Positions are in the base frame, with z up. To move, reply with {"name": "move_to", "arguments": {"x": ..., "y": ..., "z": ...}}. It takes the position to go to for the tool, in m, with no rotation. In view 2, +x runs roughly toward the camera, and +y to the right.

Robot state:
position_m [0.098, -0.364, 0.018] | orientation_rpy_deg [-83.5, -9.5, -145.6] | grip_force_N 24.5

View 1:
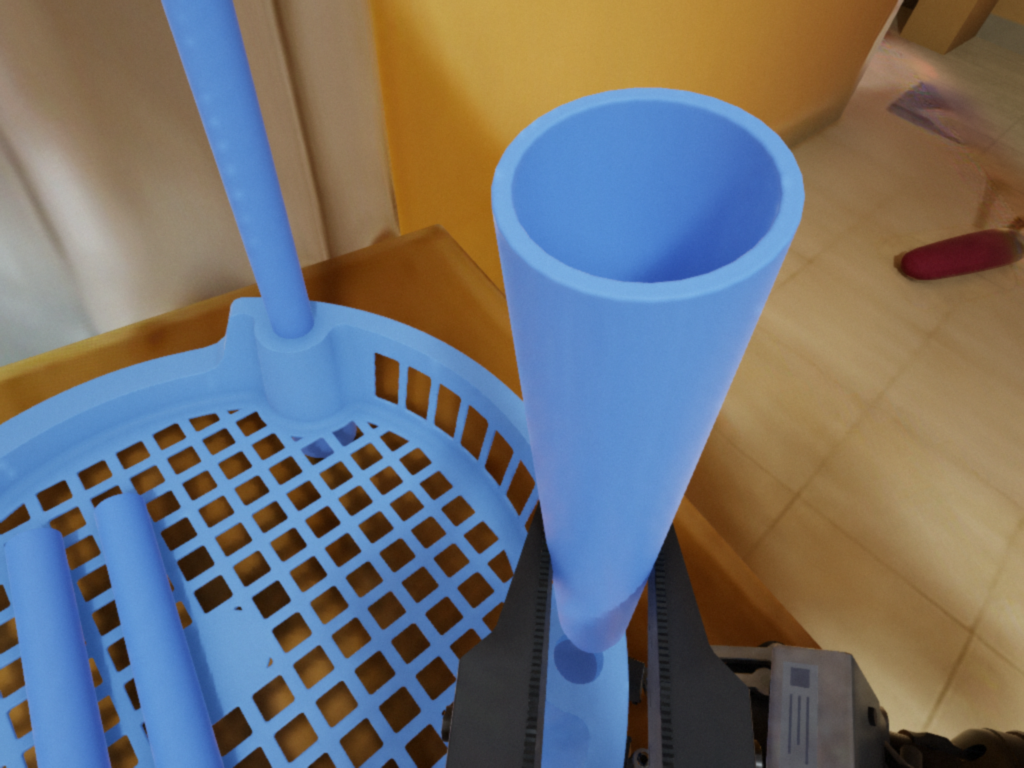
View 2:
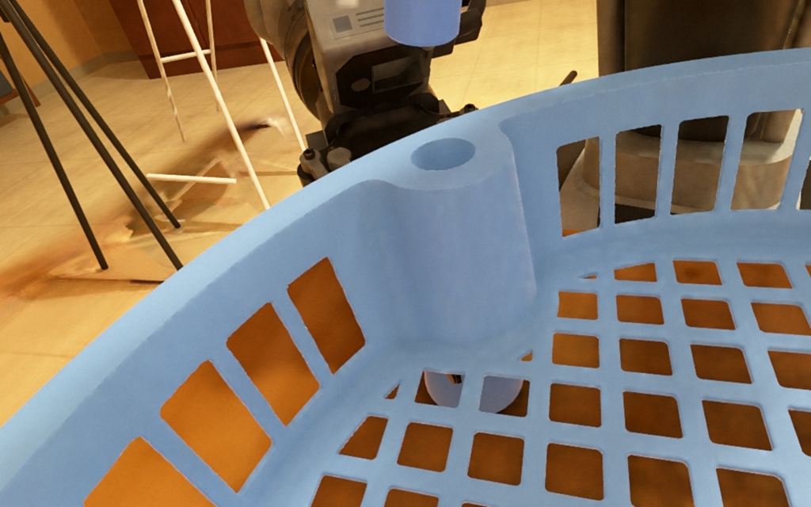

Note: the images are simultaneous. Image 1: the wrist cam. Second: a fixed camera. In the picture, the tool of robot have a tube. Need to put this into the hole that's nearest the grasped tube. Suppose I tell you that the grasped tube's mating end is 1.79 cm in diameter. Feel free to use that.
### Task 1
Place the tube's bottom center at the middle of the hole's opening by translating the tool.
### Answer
{"name": "move_to", "arguments": {"x": 0.096, "y": -0.363, "z": -0.016}}
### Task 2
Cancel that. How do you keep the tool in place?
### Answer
{"name": "move_to", "arguments": {"x": 0.098, "y": -0.364, "z": 0.018}}
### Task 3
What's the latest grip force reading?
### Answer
24.5 N
